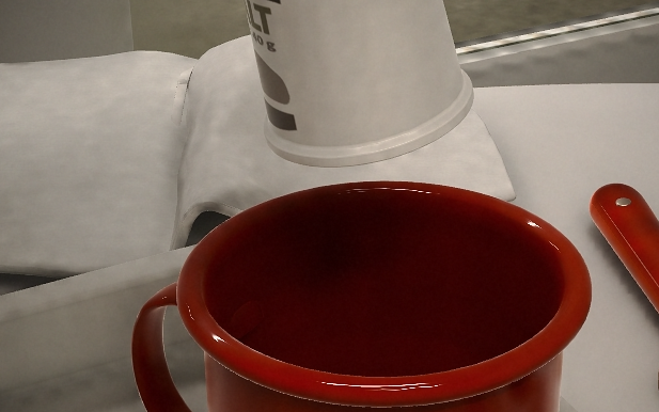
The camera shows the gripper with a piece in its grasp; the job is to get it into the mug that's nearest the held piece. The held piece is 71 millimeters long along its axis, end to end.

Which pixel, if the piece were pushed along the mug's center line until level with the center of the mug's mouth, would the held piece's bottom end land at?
[373, 264]

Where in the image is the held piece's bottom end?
[369, 115]

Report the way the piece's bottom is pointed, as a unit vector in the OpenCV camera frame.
[0.21, 0.86, 0.47]

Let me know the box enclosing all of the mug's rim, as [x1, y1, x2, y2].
[202, 188, 568, 375]

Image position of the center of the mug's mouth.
[385, 274]

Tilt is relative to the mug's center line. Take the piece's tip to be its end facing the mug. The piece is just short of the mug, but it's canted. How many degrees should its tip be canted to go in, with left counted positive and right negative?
+10°

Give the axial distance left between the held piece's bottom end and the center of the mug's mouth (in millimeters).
36.8 mm

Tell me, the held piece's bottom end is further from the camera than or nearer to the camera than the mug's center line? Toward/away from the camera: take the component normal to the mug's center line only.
Further

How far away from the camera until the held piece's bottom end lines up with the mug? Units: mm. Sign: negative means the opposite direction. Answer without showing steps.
-4.8

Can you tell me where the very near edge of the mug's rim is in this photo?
[388, 376]

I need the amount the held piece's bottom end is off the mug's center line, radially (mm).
5.4 mm

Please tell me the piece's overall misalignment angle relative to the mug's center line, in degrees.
10°
